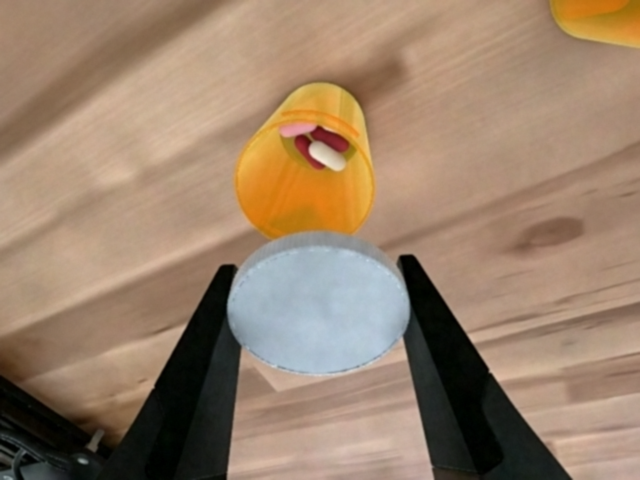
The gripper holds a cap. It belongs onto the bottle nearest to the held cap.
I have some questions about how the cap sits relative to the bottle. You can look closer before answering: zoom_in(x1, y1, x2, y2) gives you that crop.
zoom_in(60, 60, 450, 450)
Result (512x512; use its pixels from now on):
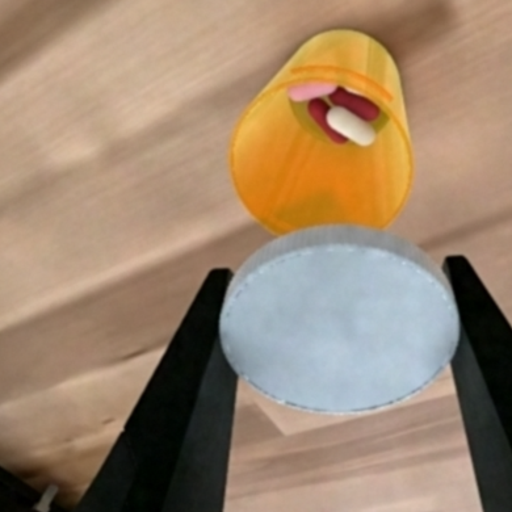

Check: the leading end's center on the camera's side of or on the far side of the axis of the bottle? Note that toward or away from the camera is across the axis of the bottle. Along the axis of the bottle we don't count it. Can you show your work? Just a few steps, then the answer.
Leading end at [339, 318], bottle at [320, 172]
Gap along the axis ≈ 24.4 mm
Pushed straight on, it lands at [347, 250]
Its miss has a component of 70.6 px away from the camera
Scale that way ≈ 3.66 px/mm
Offset = 70.6 / 3.66 = 19.3 mm
Final answer: far side

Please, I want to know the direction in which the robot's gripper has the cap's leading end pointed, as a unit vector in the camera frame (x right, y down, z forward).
[-0.01, -0.56, 0.83]

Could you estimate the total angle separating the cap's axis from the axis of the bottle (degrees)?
5
